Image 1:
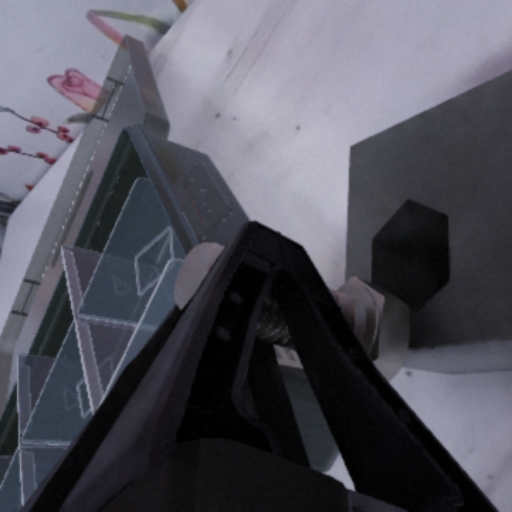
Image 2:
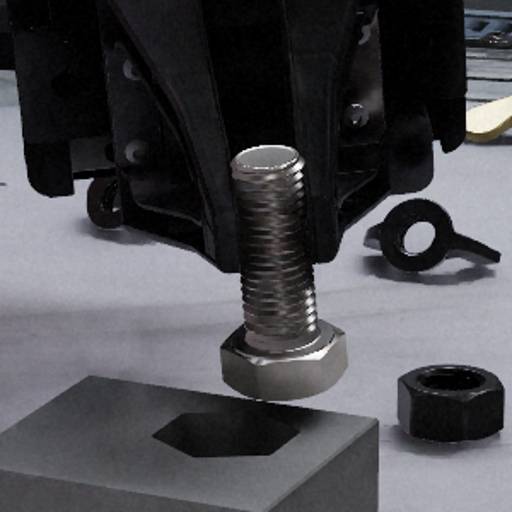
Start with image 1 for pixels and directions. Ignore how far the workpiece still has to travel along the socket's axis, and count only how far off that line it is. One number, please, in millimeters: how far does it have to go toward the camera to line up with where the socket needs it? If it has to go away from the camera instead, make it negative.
-1.3 mm

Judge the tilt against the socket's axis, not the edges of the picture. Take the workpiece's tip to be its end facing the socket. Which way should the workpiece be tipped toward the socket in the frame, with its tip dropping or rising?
rising

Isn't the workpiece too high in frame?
No
